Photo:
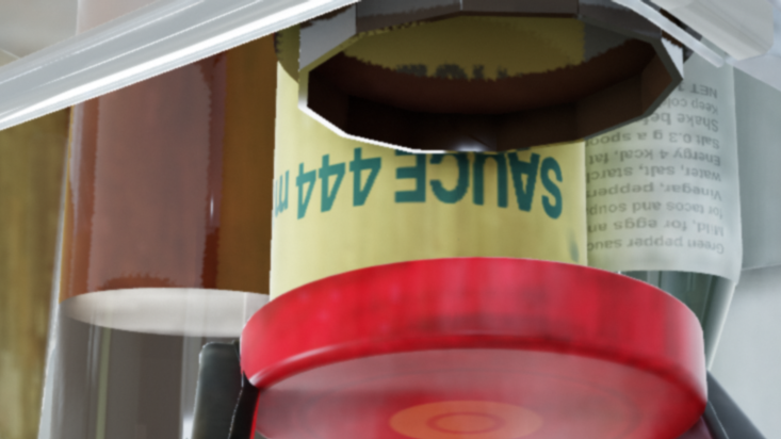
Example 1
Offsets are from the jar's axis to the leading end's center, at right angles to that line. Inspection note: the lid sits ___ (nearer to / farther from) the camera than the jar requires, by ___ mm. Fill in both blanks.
Nearer to, 3.6 mm
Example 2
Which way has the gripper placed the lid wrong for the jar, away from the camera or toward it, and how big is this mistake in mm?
Toward the camera, 3.6 mm.
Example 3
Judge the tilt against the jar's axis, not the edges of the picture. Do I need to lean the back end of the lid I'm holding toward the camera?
No.
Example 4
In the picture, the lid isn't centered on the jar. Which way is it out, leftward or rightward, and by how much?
Leftward, 2.9 mm
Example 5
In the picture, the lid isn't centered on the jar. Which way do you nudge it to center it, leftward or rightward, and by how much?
Rightward, 2.9 mm
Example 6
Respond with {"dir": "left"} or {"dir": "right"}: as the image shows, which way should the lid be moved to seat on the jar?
{"dir": "right"}
